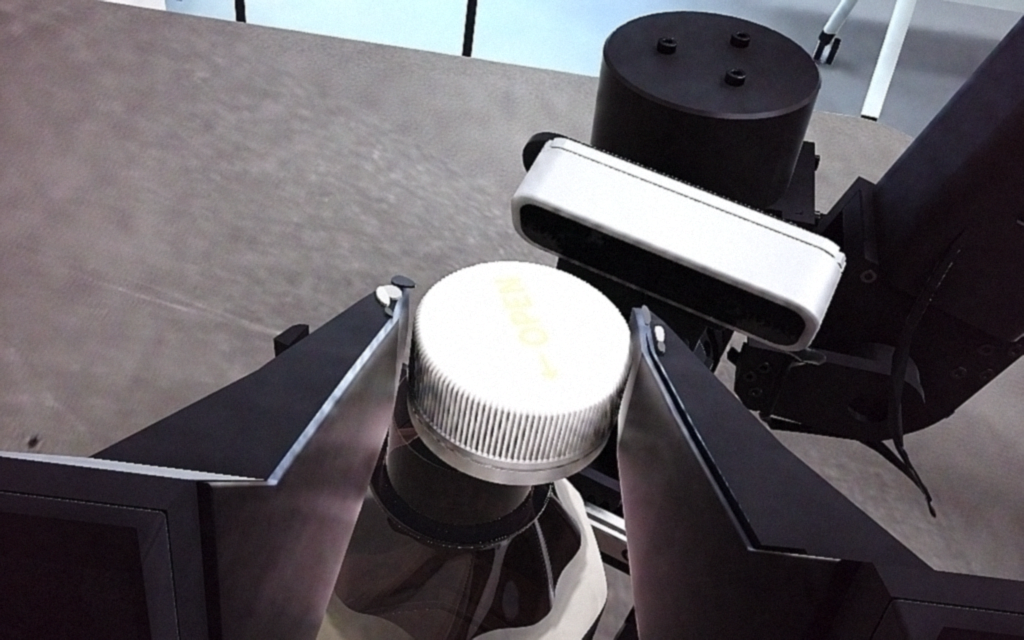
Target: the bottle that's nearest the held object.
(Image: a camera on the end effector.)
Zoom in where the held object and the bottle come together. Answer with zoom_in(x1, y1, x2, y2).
zoom_in(290, 220, 680, 610)
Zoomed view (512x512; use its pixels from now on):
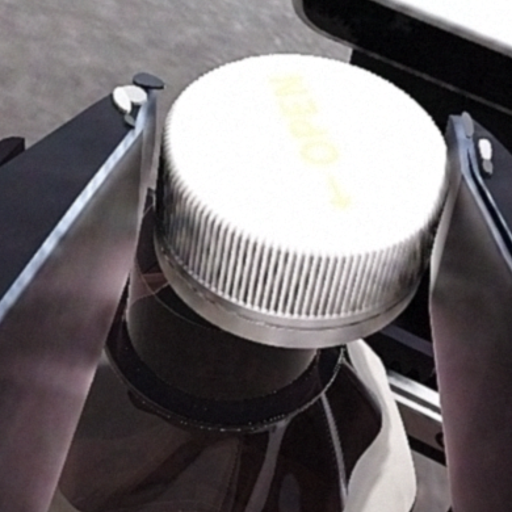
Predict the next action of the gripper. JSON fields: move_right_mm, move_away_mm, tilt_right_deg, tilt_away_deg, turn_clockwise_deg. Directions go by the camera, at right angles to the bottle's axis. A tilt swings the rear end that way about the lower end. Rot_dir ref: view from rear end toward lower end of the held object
{"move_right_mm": -5.7, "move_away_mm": 5.4, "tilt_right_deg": 1, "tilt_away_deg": -2, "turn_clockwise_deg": 0}
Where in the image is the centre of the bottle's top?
(237, 249)
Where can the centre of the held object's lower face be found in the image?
(289, 240)
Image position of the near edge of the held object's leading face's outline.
(269, 346)
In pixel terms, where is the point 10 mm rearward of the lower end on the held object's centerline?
(302, 176)
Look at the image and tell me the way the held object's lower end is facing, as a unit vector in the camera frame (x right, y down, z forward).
[-0.14, 0.74, 0.66]
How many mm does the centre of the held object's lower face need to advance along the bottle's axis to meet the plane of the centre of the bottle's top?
9.3 mm
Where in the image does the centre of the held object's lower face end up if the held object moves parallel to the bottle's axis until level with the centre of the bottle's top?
(277, 293)
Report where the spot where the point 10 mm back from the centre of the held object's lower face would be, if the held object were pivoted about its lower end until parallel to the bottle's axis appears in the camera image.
(303, 178)
